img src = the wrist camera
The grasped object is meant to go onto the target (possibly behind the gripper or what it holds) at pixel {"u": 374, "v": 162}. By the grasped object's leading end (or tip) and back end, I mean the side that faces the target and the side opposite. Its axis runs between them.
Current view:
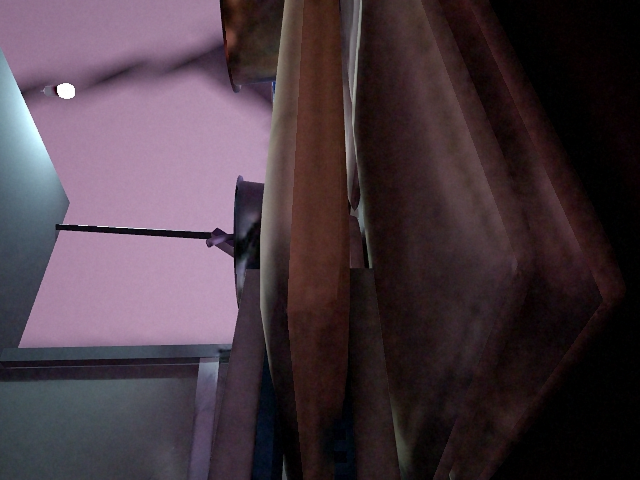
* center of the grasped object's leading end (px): (340, 165)
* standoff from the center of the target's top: 0.011 m
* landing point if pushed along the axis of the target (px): (375, 165)

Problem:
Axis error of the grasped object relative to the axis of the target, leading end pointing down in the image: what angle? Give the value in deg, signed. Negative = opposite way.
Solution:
0

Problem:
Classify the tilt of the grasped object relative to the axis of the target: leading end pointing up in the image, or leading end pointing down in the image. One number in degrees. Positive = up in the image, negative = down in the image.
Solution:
0

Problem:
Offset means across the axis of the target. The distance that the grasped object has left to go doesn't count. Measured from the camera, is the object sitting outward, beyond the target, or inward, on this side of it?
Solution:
Inward

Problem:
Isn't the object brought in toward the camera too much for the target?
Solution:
Yes

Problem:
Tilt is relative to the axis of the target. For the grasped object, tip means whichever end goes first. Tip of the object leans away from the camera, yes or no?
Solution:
No

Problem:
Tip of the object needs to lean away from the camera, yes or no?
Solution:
Yes
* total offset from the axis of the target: 0.004 m
